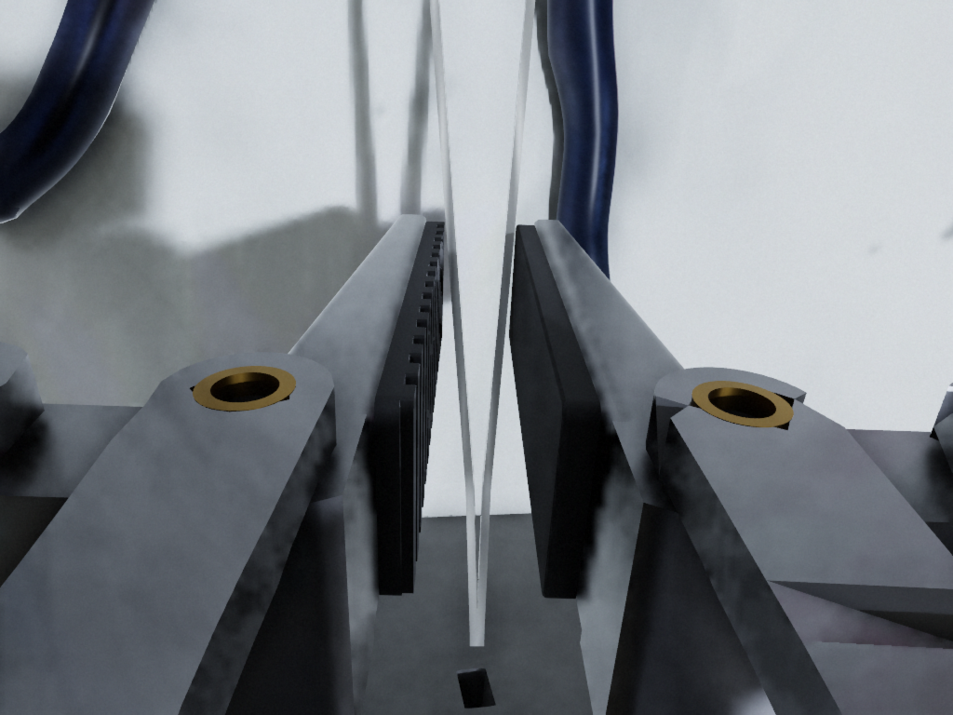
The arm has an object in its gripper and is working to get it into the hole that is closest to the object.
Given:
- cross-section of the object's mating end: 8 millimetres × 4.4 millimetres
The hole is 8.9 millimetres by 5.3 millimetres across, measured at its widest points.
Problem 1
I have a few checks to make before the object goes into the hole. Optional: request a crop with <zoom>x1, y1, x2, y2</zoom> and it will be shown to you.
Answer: <zoom>290, 415, 590, 715</zoom>
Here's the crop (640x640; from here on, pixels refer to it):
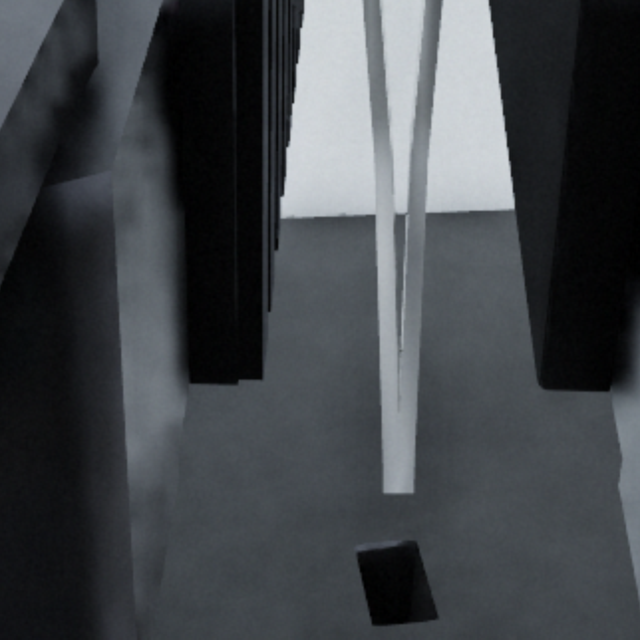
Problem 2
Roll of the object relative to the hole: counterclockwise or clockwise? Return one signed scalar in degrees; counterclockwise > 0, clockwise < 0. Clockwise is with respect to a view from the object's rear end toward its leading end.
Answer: -11.7
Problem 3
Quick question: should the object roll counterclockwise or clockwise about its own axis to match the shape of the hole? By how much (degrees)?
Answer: 11.7 degrees counterclockwise
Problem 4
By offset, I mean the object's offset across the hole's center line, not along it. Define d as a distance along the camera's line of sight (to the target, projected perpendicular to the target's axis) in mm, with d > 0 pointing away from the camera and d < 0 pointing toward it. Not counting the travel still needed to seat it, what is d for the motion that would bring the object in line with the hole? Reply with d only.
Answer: -9
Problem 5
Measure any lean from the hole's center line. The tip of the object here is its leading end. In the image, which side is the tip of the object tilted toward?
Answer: Right
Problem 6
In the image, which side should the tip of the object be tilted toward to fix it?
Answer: Left
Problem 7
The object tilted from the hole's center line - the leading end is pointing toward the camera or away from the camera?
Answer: toward
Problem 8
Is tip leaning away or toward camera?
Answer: toward
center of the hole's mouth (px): [395, 581]
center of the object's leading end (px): [398, 472]
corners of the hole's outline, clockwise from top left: [353, 544], [415, 538], [439, 620], [372, 626]
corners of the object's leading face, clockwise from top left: [384, 449], [413, 449], [413, 496], [382, 495]
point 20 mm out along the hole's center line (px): [412, 364]
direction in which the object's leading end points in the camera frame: [-0.01, 0.99, 0.17]
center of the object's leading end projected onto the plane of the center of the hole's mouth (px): [396, 503]
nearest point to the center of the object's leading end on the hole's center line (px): [397, 547]
